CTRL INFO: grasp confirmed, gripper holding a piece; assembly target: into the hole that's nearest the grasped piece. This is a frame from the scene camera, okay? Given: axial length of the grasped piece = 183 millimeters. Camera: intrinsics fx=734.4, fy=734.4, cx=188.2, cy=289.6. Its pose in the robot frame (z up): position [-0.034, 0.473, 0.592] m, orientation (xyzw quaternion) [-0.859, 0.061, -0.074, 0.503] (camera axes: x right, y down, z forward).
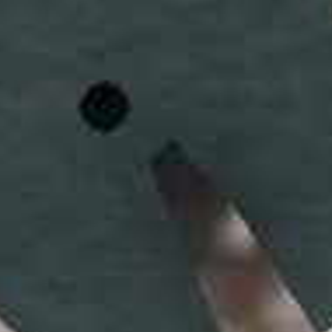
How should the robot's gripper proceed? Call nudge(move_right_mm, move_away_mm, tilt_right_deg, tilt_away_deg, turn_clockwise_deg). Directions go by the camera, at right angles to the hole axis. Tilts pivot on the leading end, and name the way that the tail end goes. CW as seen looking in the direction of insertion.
nudge(-4.6, -2.0, -1, 1, 0)

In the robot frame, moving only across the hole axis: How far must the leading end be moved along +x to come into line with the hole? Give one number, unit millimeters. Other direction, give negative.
-5

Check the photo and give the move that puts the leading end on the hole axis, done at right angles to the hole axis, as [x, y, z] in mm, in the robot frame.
[-5.0, 0.0, 0.1]

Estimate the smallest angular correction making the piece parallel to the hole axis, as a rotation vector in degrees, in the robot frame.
[1, 0, -1]

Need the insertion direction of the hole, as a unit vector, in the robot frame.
[0.00, 1.00, 0.00]

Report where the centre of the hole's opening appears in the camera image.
(104,107)

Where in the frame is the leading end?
(165,149)

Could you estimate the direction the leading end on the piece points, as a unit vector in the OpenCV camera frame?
[-0.19, -0.47, 0.86]

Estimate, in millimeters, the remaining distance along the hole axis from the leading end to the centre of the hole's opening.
15 mm

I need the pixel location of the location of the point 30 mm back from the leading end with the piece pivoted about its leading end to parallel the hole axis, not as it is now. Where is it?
(233,293)

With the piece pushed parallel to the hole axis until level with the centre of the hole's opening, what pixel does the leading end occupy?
(147,109)
